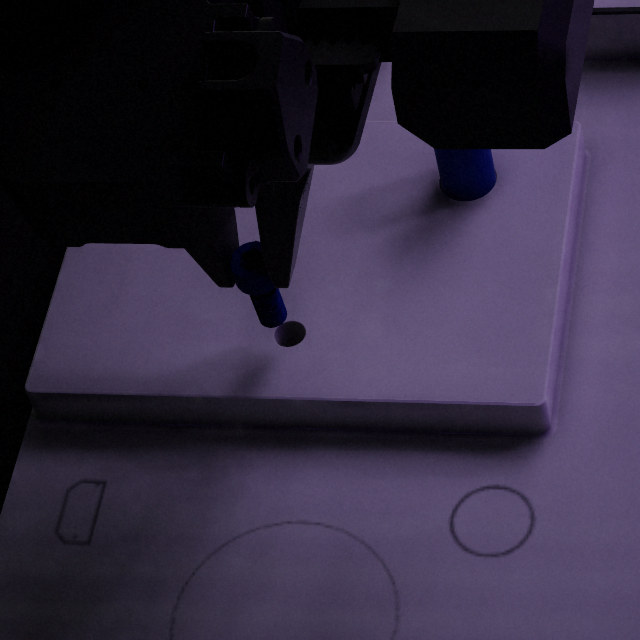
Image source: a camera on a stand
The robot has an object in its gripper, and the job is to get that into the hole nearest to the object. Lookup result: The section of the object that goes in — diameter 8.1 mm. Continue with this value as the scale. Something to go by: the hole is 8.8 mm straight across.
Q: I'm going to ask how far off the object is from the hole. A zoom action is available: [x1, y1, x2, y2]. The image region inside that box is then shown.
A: [220, 220, 390, 390]
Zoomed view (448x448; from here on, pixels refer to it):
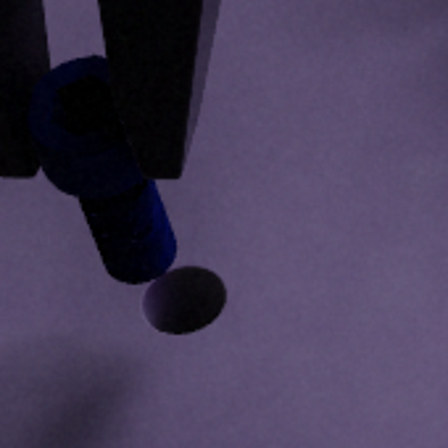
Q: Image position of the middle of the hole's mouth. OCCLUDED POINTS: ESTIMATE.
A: (183,299)
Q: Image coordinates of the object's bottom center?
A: (141,254)
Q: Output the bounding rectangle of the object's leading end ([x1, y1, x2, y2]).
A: [103, 222, 178, 287]
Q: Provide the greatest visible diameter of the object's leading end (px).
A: 76
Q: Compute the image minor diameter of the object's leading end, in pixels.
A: 62
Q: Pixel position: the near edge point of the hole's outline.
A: (193,330)
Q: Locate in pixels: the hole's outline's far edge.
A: (174,269)
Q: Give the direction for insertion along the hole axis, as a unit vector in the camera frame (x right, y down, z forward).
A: [0.18, 0.62, 0.76]
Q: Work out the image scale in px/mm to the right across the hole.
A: 9.3
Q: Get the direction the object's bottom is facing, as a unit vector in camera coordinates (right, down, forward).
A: [0.19, 0.53, 0.82]
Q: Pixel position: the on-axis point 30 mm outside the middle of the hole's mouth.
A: (127,122)
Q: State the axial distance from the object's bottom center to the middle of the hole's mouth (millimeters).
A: 11
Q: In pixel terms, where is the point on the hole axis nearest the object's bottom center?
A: (163,235)
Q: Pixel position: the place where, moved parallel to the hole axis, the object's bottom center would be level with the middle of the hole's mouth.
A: (161,318)
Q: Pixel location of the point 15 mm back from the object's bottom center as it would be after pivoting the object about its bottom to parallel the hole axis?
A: (112,165)
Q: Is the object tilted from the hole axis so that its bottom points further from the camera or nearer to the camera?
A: further
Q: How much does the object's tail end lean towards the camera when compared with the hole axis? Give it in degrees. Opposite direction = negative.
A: 6
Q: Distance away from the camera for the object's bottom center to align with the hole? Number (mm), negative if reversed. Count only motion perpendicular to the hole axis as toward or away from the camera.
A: 2
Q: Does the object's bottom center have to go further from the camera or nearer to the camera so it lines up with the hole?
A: further
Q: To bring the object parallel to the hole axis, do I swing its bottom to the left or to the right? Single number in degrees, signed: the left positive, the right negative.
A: 2
